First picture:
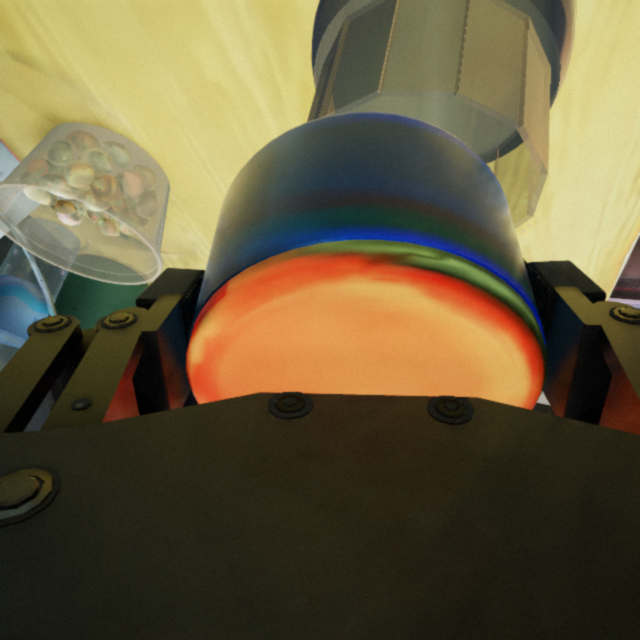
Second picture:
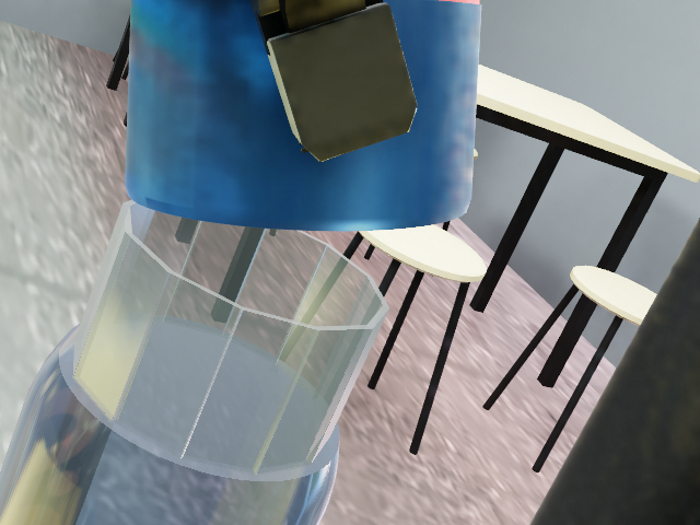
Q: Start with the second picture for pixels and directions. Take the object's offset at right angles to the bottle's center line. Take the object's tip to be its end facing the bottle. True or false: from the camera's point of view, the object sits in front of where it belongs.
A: True
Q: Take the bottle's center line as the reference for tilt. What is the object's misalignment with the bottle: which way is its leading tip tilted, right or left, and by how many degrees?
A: Right, 20 degrees
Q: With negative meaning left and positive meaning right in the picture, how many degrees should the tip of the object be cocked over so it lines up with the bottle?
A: -20°
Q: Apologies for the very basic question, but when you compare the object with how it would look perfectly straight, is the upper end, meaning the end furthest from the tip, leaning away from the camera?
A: Yes
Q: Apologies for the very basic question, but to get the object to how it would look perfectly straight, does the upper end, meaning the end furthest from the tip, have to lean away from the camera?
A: No
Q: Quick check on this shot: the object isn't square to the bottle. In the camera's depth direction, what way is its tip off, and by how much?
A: Toward the camera, 5°
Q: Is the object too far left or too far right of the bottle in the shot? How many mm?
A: Right, 2.8 mm
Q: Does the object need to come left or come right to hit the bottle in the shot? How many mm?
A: Left, 2.8 mm
